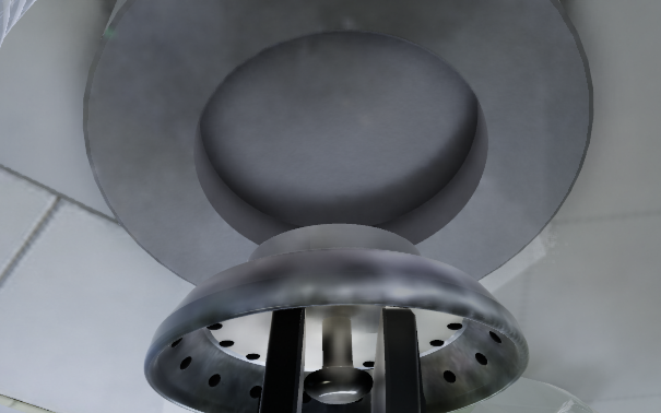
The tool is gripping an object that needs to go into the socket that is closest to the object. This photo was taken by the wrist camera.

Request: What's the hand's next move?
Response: Swing the object's rear end 16° closer to the camera, pivoting on its leading end. Move the object 3.3 mm right and 8.3 mm closer to the camera. Then slide it straight in.
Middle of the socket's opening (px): [342, 162]
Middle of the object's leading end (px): [334, 267]
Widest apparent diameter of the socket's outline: 295 px
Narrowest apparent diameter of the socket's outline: 231 px
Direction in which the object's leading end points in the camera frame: [-0.04, -0.85, 0.52]
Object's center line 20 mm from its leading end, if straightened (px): [338, 337]
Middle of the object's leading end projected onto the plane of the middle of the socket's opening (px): [330, 188]
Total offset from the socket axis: 8.9 mm
